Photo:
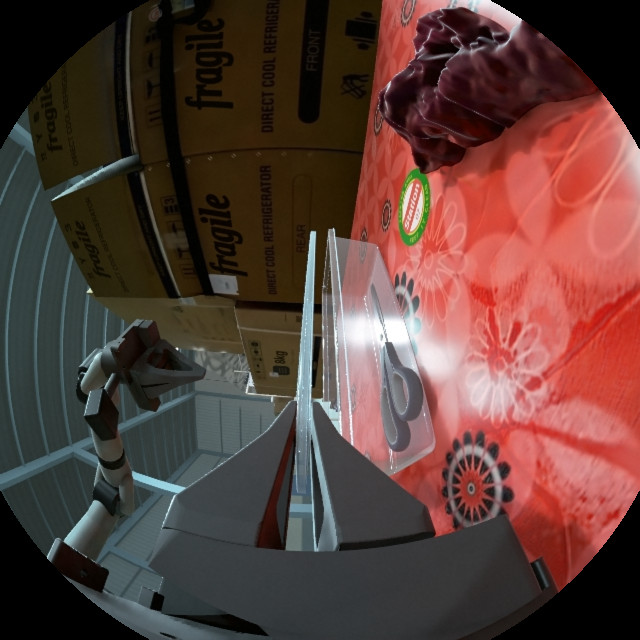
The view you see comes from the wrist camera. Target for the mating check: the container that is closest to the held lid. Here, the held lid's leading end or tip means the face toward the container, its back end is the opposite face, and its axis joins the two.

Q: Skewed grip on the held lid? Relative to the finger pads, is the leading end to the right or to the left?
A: Right
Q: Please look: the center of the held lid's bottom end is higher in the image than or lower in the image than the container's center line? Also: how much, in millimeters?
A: 9.7 mm higher
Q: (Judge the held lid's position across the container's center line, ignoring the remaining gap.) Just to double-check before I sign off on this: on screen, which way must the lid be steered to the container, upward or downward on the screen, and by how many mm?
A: Downward, 9.7 mm
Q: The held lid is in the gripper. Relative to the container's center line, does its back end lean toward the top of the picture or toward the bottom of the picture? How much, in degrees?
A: 0°
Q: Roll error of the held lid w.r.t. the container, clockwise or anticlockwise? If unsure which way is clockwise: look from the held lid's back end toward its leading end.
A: Anticlockwise
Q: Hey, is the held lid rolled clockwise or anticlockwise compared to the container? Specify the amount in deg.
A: 9° anticlockwise
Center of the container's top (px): [327, 339]
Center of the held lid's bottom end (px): [311, 328]
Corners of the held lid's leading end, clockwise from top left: [315, 230], [310, 430], [305, 495], [311, 302]
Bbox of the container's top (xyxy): [322, 226, 342, 492]
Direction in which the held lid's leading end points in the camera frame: [1.00, 0.05, 0.04]
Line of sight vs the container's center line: 85°
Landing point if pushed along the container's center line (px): [327, 329]
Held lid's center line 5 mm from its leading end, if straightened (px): [306, 328]
